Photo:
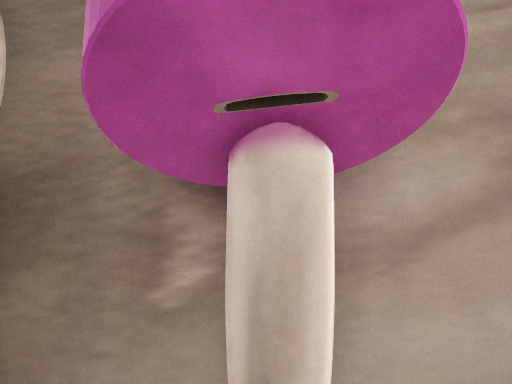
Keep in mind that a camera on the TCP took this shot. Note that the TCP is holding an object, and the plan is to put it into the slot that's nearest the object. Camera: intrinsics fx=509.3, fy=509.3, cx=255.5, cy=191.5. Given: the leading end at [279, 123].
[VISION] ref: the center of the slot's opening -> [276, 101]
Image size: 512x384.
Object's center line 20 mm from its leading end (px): [281, 245]
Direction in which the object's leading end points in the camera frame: [0.00, -0.96, 0.27]
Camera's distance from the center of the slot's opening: 8.7 cm
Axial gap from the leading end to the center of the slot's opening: 4.7 mm
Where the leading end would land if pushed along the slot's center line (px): [276, 100]
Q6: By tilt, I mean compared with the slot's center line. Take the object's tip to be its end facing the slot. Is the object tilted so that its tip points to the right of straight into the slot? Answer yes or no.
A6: yes
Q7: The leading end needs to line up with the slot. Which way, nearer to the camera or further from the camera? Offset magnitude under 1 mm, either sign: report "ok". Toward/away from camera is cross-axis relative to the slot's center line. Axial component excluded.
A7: ok
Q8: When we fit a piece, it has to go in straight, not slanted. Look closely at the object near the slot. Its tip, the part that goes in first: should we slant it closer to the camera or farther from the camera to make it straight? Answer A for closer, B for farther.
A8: B
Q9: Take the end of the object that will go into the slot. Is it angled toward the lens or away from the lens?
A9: Toward the lens
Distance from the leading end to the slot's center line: 0.2 mm
